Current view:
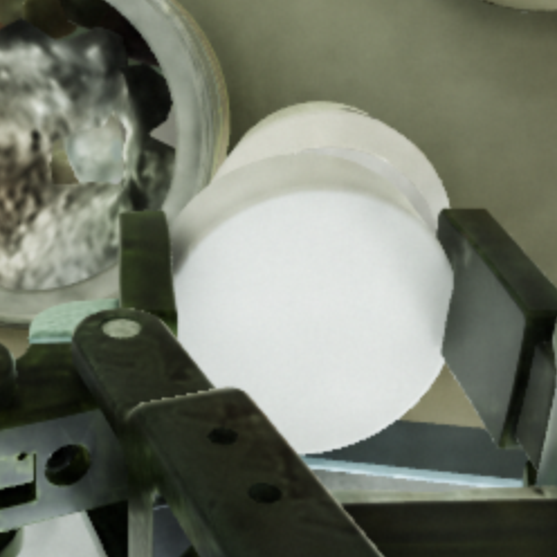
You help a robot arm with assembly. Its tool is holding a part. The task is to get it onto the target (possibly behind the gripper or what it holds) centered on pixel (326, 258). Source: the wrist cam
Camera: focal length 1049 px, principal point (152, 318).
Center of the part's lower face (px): (291, 287)
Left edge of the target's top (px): (214, 255)
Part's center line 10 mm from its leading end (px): (301, 314)
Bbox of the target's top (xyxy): [216, 148, 440, 365]
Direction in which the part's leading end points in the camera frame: [-0.05, -0.45, 0.89]
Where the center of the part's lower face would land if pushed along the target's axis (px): (291, 266)
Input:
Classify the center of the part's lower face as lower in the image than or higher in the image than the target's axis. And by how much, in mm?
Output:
1.8 mm lower
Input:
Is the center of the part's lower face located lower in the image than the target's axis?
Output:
Yes
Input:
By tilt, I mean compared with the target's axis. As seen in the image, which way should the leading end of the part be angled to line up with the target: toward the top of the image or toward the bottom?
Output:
bottom
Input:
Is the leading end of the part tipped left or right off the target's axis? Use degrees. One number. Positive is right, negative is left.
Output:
-10
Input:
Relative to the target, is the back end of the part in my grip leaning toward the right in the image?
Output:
Yes
